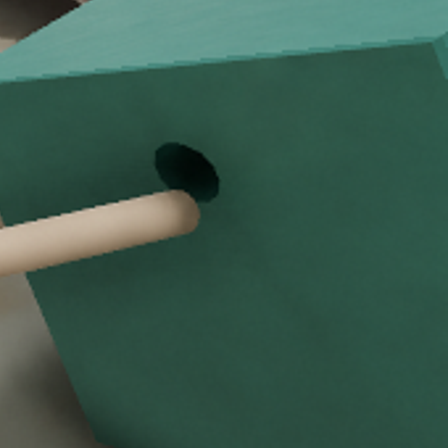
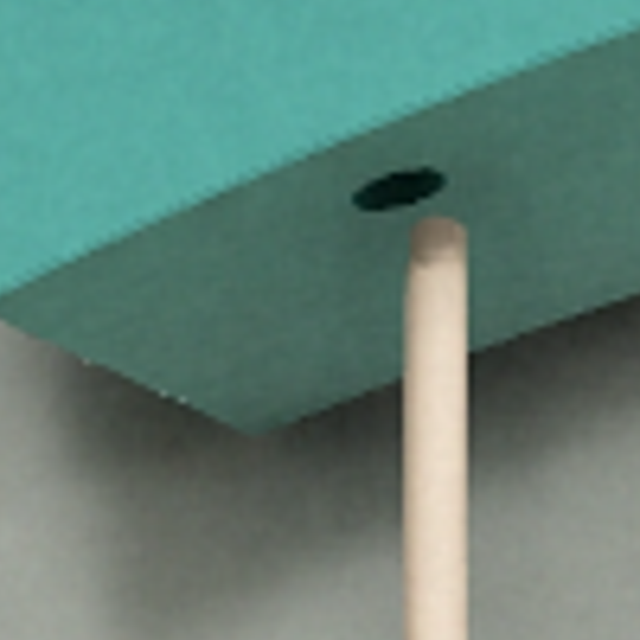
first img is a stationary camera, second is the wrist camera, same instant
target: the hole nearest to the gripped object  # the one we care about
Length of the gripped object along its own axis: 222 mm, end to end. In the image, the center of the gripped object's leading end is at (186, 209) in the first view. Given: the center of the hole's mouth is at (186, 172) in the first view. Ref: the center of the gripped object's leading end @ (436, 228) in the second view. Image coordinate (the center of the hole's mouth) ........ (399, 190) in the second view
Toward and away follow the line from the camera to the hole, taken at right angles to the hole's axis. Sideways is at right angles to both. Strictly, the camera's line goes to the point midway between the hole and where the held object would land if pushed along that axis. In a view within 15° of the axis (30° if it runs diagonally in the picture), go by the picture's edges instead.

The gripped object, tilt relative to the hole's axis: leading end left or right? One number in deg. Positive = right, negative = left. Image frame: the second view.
12

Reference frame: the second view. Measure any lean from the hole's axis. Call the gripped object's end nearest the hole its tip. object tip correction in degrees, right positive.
-12

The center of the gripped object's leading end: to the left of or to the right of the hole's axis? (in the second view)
right

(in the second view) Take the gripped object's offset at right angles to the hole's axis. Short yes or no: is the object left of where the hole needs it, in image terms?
No

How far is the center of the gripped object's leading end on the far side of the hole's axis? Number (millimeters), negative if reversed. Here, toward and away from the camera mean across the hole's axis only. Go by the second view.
2.1

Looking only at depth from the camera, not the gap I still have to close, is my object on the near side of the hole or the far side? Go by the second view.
It's on the far side.

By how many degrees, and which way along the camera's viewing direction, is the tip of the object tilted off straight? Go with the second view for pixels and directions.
12° away from the camera

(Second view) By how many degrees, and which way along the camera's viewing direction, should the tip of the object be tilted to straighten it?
12° toward the camera
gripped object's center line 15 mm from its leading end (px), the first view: (53, 242)
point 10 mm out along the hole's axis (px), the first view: (119, 219)
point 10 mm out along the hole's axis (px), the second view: (432, 307)
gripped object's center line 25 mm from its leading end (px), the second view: (442, 515)
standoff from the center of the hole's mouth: 2.9 mm
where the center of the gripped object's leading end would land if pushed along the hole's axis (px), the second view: (426, 194)
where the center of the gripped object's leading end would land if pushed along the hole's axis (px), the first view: (205, 196)
